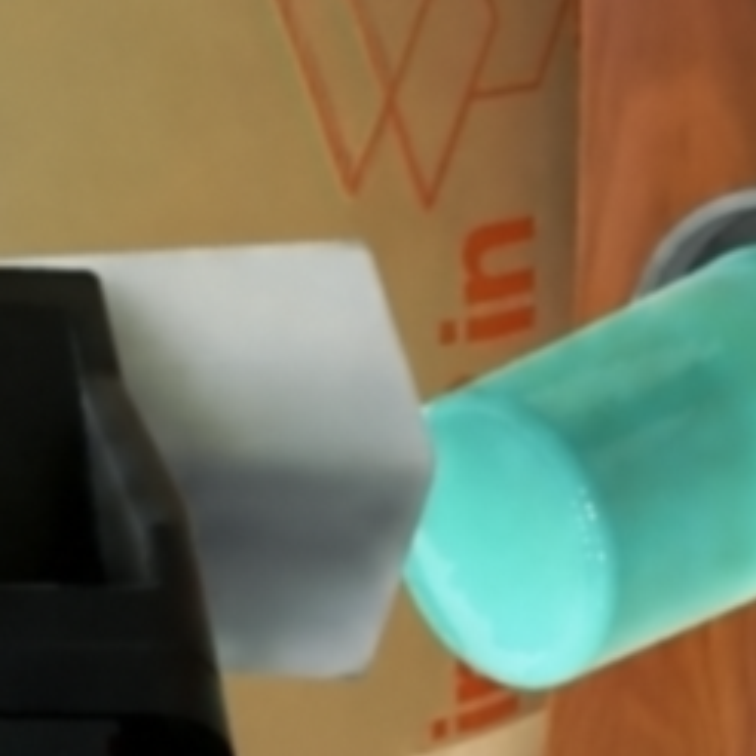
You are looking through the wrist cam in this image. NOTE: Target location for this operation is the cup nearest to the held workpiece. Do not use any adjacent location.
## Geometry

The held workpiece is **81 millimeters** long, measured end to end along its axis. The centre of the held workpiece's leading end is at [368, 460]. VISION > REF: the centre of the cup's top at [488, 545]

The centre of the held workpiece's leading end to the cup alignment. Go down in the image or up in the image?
Down

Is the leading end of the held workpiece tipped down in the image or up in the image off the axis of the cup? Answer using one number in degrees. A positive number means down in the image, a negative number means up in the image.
+20

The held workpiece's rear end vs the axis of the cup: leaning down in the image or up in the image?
Up

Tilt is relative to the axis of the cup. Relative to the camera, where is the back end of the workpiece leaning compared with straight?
Away from the camera

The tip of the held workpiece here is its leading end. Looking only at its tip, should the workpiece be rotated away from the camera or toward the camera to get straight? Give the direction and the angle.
Away from the camera, 20°

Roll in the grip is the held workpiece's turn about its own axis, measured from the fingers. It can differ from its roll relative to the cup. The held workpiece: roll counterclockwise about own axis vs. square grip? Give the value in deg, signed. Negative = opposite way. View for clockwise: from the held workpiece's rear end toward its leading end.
-9

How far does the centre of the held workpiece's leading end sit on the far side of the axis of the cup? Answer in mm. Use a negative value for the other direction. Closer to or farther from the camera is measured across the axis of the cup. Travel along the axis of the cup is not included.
-11.2

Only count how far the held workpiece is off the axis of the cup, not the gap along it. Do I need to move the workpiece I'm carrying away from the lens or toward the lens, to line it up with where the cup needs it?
I need to move it away from the lens.
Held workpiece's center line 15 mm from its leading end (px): [233, 460]
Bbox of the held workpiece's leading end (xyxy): [311, 232, 443, 686]
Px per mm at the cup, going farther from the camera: 5.4
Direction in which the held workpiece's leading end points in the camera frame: [1.00, 0.01, 0.08]
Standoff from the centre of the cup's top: 21.5 mm
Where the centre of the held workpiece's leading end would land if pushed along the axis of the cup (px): [502, 410]
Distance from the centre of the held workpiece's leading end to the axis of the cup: 18.2 mm
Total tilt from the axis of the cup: 28 degrees
